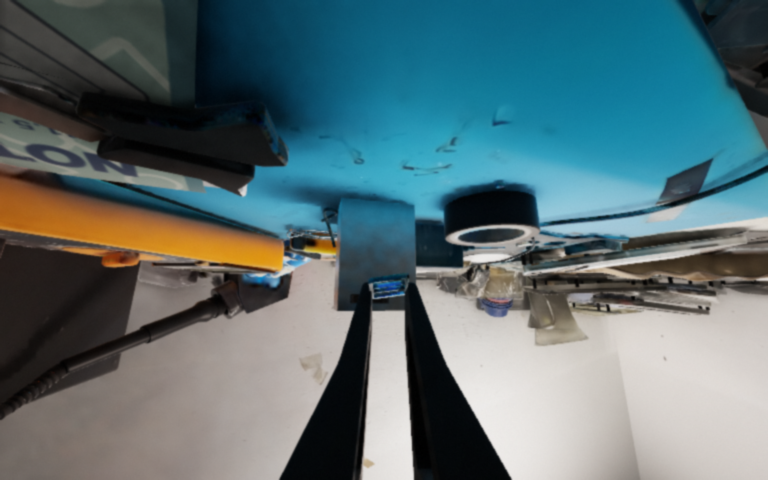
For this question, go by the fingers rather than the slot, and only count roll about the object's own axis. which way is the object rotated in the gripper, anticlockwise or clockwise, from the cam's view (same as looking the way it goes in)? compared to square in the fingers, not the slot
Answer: anticlockwise
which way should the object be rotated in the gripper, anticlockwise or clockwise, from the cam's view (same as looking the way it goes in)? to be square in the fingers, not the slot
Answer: clockwise
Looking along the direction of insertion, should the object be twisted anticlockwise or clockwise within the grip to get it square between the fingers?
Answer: clockwise
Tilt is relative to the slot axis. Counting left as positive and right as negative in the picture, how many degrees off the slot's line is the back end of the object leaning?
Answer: 10°
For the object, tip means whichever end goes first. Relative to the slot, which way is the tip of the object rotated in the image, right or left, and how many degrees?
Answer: Right, 10 degrees
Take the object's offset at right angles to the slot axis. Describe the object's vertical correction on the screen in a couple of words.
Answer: Move it down
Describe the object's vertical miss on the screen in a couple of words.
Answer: Too far up
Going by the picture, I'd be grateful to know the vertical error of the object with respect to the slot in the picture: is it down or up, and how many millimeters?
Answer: Up, 1.7 mm
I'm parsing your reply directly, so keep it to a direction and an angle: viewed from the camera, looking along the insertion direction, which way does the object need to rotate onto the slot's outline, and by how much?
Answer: clockwise 7°
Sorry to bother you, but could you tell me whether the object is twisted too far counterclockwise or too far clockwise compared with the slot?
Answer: Counterclockwise
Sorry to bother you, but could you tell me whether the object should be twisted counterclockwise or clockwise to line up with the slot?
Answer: Clockwise
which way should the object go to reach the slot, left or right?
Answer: left
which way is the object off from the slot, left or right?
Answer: right
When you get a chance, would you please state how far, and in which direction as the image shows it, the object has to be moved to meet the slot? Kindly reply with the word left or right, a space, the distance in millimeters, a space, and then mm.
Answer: left 3.8 mm
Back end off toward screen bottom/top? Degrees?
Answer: Toward screen top, 8°
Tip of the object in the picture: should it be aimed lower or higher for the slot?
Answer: higher
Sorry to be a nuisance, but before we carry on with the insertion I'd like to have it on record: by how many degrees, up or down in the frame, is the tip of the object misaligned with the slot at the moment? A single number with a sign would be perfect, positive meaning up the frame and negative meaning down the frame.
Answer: -8°
